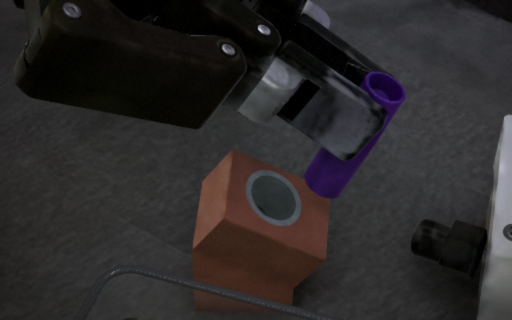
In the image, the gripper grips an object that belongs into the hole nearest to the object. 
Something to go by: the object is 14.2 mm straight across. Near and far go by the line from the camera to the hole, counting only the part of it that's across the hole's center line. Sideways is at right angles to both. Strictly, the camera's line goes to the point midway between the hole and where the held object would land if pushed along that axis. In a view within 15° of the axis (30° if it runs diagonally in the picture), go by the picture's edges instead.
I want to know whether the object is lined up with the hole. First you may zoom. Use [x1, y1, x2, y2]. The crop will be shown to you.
[230, 60, 460, 290]
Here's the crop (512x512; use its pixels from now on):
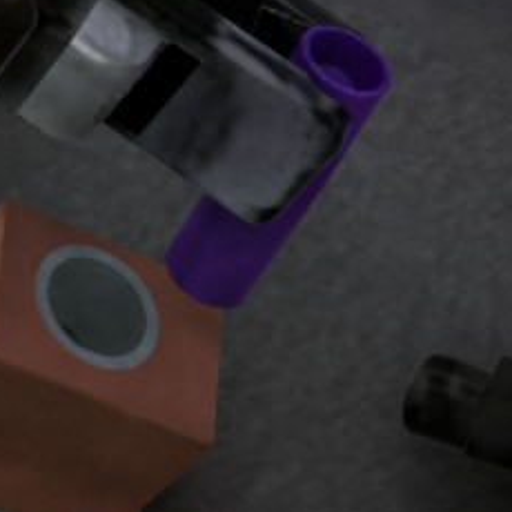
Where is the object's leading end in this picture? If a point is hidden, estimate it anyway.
(207, 272)
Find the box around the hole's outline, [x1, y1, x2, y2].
[47, 257, 146, 356]
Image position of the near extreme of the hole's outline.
(67, 335)
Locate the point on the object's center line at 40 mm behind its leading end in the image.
(331, 83)
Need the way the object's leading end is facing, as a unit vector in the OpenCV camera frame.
[-0.39, 0.66, 0.64]
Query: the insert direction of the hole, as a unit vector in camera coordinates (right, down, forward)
[-0.49, 0.51, 0.71]
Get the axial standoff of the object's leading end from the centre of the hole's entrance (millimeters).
24.4 mm
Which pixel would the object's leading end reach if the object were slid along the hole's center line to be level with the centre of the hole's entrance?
(123, 351)
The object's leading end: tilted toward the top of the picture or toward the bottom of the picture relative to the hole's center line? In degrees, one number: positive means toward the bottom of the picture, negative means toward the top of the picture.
10
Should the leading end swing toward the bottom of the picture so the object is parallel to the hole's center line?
no
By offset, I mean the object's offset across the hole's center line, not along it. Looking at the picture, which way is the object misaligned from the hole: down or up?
Down
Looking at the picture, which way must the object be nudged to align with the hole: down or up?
Up
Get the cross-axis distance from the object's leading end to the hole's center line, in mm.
8.3 mm
